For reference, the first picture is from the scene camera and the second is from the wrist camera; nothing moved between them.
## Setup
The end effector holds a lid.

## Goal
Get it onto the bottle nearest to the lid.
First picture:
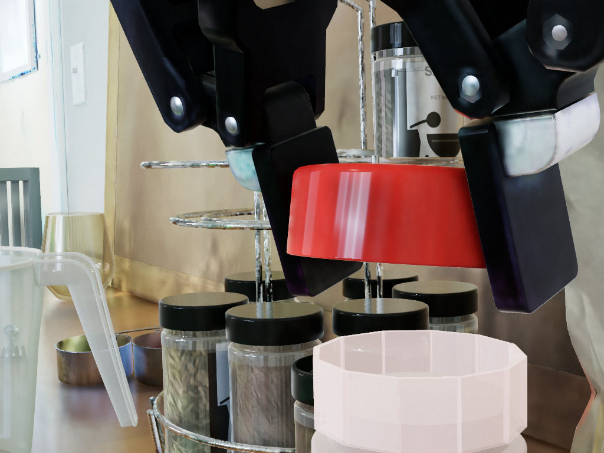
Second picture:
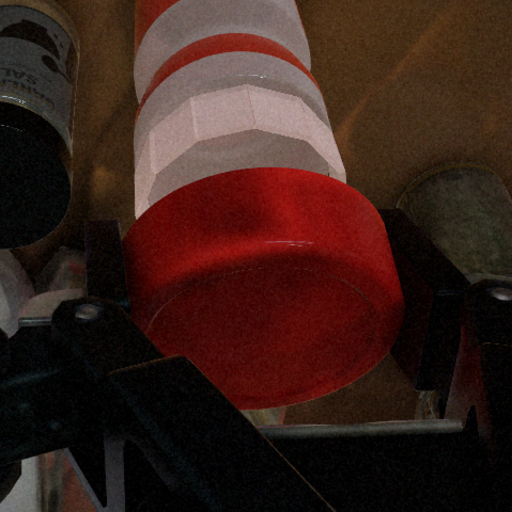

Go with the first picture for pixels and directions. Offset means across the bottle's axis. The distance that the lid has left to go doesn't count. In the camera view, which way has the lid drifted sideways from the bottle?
To the left
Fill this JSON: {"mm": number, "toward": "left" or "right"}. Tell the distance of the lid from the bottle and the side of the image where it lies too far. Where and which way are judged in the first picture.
{"mm": 1.3, "toward": "left"}
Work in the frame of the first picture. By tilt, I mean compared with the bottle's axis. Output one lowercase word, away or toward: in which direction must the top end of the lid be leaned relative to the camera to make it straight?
toward
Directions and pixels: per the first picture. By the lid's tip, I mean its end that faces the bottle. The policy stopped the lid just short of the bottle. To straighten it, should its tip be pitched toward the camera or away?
Its tip should be pitched away from the camera.
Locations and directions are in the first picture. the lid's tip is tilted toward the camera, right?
yes
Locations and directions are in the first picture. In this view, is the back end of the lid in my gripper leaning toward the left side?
No
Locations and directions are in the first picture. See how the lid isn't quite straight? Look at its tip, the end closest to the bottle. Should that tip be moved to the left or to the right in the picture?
Right
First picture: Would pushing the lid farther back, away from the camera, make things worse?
No
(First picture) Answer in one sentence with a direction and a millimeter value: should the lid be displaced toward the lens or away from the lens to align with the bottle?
It should be displaced 3.7 mm away from the lens.
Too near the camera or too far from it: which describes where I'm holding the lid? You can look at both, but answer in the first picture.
Too near the camera.
